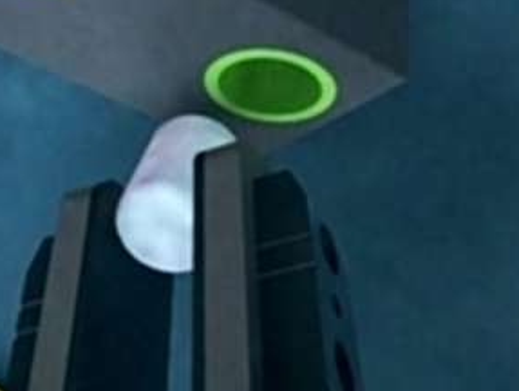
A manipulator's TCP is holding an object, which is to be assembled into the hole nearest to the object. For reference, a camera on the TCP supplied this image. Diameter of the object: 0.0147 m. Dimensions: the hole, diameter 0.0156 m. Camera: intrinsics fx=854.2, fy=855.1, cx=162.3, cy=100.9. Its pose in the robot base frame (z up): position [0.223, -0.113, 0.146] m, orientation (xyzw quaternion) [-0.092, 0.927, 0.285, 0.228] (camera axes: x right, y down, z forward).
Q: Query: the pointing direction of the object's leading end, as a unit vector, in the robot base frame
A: [0.25, 0.13, -0.96]
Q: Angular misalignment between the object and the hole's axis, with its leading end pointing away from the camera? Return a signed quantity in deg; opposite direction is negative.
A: 31
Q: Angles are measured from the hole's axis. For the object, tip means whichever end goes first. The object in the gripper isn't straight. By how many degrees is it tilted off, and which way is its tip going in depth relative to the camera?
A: 31°, tip away from the camera
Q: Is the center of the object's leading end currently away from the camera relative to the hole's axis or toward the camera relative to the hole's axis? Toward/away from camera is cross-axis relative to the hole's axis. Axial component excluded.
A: away
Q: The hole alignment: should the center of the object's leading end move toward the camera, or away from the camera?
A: toward
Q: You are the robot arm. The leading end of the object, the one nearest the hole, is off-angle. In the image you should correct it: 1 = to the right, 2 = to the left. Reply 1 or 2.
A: 2
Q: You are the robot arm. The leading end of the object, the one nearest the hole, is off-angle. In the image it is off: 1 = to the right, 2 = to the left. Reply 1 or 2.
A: 1
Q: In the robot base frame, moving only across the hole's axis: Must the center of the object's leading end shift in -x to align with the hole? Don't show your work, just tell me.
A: yes
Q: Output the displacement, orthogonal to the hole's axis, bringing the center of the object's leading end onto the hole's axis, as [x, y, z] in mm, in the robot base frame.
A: [-10.6, -9.2, 0.7]
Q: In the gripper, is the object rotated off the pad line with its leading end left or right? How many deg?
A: 1° right
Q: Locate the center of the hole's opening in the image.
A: (269, 87)
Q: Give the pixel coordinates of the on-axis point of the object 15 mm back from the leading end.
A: (176, 206)
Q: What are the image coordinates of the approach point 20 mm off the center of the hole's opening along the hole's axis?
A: (255, 209)
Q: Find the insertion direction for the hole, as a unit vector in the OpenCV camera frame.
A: [0.16, -0.85, 0.51]
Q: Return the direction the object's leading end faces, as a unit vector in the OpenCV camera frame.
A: [0.23, -0.44, 0.87]
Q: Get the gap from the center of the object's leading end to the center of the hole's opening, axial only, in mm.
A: 7.5
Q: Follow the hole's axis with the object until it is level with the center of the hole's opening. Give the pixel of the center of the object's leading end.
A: (203, 113)
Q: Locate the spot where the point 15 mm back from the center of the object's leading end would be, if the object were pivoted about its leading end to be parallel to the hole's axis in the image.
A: (182, 243)
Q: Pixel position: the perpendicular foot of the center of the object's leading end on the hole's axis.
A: (264, 130)
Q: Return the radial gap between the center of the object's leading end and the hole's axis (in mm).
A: 14.1
